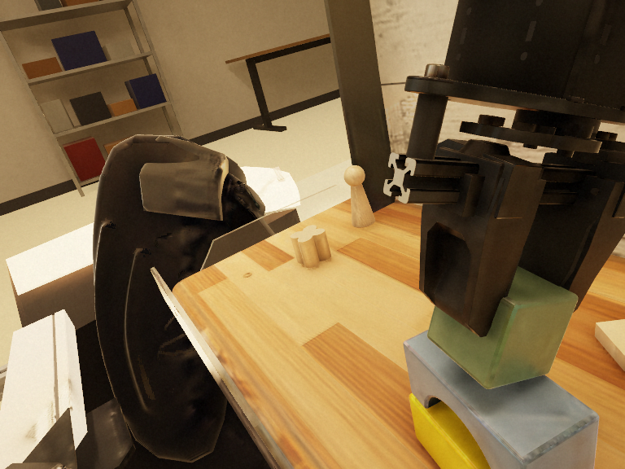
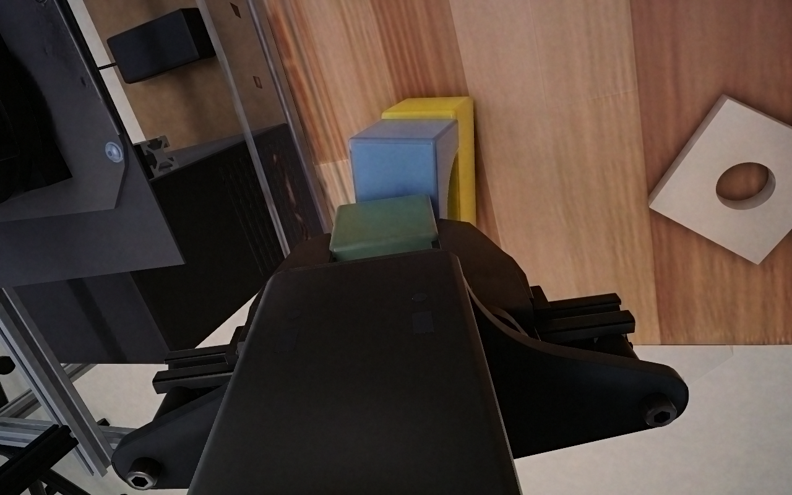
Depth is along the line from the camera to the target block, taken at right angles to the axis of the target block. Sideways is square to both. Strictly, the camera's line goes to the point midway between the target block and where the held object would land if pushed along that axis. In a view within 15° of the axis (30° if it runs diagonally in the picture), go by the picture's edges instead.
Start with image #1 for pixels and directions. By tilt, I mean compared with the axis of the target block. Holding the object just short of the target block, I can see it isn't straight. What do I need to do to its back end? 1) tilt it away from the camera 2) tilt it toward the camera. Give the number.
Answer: 2

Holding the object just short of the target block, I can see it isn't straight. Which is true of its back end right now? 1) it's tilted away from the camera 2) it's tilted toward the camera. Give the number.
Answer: 1

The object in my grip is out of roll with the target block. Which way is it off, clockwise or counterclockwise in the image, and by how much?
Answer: Counterclockwise, by 3.0°.

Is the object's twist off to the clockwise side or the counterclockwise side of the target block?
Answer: counterclockwise

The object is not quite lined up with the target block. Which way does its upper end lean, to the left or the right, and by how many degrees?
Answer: To the right, 17.9°

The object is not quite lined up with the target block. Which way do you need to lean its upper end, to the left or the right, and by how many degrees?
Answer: To the left, 17.9°
